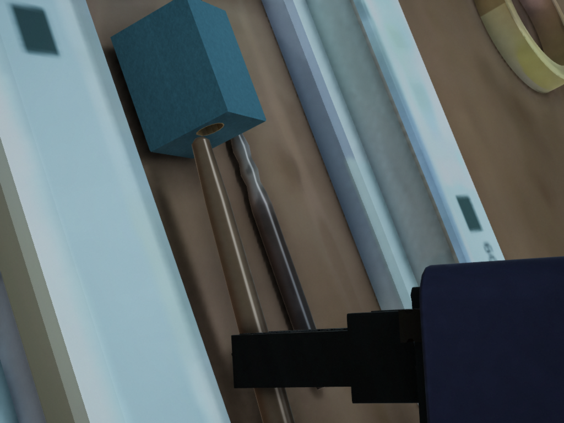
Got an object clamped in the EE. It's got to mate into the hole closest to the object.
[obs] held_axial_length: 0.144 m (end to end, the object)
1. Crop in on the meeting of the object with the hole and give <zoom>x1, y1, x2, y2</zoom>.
<zoom>140, 120, 270, 250</zoom>
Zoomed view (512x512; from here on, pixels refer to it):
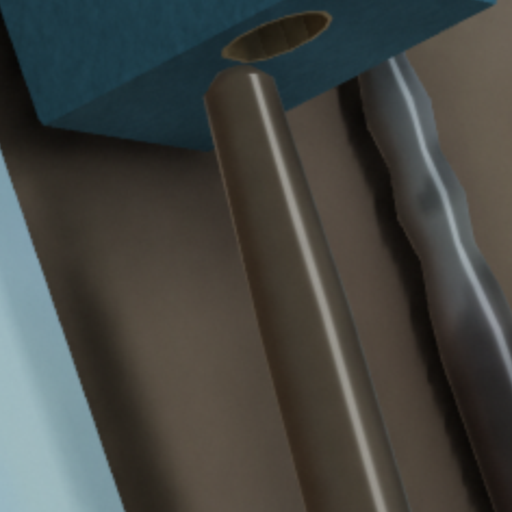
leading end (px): (233,70)
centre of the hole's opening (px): (277,37)
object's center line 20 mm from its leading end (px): (299,306)
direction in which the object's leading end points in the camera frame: [-0.27, -0.95, 0.17]
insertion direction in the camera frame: [-0.34, -0.92, 0.20]
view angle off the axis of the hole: 73 degrees
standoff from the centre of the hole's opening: 4 mm
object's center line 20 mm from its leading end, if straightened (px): (315,299)
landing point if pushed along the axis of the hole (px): (217,25)

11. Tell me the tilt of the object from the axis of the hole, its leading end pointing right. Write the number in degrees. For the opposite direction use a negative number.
4

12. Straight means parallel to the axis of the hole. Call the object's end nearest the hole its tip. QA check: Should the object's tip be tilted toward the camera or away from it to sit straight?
The tip should be tilted 2° away from the camera.

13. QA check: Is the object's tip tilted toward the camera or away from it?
The tip is tilted 2° toward the camera.

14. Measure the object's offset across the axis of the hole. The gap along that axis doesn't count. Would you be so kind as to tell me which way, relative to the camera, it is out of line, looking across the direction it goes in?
Toward the camera

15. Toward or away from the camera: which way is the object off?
Toward the camera
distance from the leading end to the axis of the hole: 10 mm
